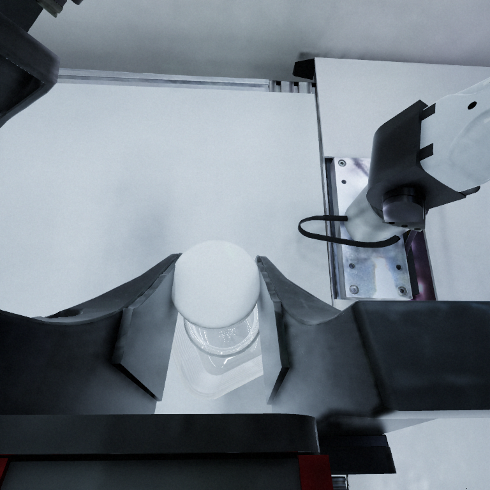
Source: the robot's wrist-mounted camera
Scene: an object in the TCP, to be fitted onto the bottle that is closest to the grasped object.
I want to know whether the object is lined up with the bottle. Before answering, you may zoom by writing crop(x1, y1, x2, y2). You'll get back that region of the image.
crop(100, 190, 300, 390)
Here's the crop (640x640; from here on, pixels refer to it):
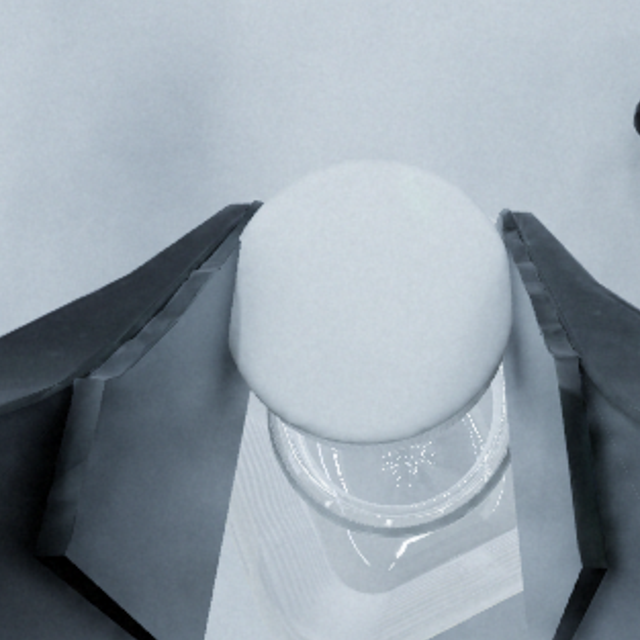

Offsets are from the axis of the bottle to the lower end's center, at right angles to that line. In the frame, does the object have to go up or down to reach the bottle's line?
It has to go down in the frame.

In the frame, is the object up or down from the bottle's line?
It's up from the line in the frame.

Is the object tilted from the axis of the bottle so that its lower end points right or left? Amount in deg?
0.5 degrees right

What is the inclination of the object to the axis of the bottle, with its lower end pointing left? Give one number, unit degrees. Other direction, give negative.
-0.5
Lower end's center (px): (374, 311)
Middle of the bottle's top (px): (394, 392)
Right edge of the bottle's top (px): (513, 393)
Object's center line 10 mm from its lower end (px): (370, 295)
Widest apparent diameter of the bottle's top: 244 px
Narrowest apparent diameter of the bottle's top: 236 px
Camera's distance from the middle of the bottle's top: 14.4 cm
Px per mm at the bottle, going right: 6.8
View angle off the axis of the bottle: 6.0 degrees
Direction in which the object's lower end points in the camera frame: [-0.04, 0.34, 0.94]

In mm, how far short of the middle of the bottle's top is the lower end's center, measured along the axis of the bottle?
Can't tell exactly from nearly end-on: about 0 to 13 mm. A look from the side would settle it.
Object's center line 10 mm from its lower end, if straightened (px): (370, 297)
